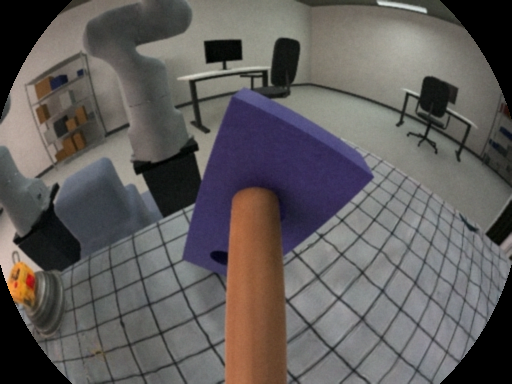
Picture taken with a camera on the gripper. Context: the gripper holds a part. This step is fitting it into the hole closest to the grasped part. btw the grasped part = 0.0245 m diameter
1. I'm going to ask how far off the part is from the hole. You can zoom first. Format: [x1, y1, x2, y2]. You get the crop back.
[110, 114, 380, 384]
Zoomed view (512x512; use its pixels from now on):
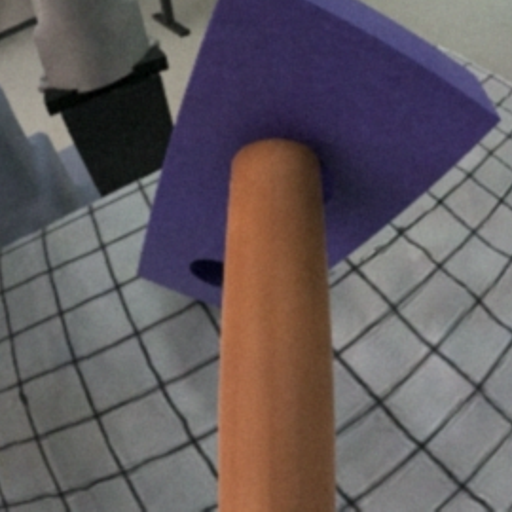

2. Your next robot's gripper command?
Tilt the part's back end 10° to the left and 11° nearer to the camera, pivoting on its leading end. Shift the part 5 mm to the right and 11 mm further from the camera. Then slide it straight in.
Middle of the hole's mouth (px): x=288, y=184
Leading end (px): x=275, y=164
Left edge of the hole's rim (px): x=243, y=174
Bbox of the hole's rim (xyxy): [243, 148, 335, 213]
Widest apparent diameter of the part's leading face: 87 px
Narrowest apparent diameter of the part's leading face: 49 px
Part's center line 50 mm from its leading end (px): x=276, y=351
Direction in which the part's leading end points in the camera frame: [0.00, -0.80, 0.60]
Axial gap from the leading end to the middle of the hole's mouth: 3 mm
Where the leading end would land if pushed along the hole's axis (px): x=277, y=156
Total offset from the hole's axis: 12 mm
